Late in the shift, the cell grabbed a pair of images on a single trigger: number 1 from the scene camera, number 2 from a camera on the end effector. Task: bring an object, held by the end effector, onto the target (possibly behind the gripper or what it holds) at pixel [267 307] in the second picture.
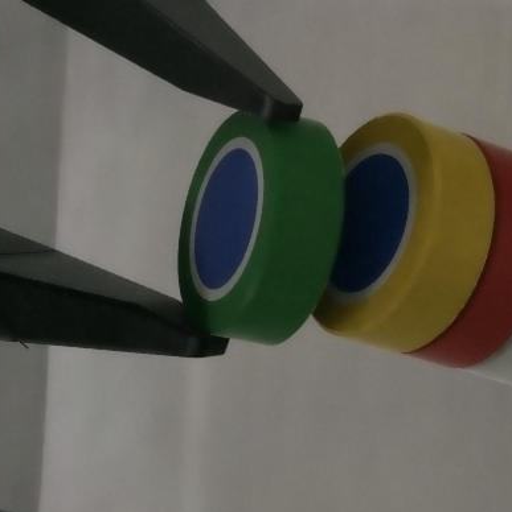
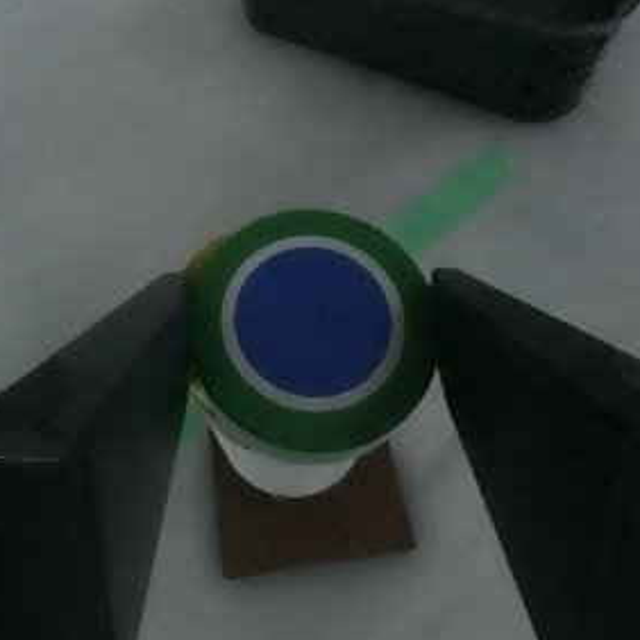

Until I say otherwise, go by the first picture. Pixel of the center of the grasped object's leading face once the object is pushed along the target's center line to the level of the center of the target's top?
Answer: (321, 242)

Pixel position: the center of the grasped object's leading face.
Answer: (292, 233)

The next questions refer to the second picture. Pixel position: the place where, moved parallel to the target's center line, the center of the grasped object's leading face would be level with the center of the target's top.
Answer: (309, 356)

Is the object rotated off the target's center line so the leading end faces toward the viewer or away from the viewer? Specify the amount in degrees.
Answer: Away, 6°

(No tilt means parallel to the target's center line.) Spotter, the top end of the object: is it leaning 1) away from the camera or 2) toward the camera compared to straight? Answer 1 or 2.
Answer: 2

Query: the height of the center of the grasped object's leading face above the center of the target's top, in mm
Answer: 6.2 mm

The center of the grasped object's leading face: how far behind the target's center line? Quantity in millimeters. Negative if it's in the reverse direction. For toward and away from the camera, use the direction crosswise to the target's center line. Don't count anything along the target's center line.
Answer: -11.3

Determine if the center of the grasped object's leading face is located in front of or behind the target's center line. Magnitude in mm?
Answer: In front, 11.3 mm

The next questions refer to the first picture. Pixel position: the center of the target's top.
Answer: (365, 222)

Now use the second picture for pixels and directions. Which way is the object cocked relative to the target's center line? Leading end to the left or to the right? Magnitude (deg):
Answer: Left, 5°

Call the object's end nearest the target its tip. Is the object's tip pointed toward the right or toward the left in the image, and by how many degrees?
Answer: Toward the left, 5°

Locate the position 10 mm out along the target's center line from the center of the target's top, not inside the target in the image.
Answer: (261, 282)

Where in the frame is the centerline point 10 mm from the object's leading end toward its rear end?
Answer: (311, 323)

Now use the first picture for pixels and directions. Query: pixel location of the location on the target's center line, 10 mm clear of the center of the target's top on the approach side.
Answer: (318, 207)

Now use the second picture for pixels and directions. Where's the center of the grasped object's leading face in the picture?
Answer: (307, 343)

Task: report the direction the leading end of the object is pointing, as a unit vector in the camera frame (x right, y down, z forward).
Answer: [0.03, 0.50, 0.86]

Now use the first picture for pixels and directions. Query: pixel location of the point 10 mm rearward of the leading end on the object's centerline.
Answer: (241, 222)

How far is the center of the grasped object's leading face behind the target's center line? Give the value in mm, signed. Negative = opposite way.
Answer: +11.6

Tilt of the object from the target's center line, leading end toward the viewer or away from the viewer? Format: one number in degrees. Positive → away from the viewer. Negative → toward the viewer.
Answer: -7

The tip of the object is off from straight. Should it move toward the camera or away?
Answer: away
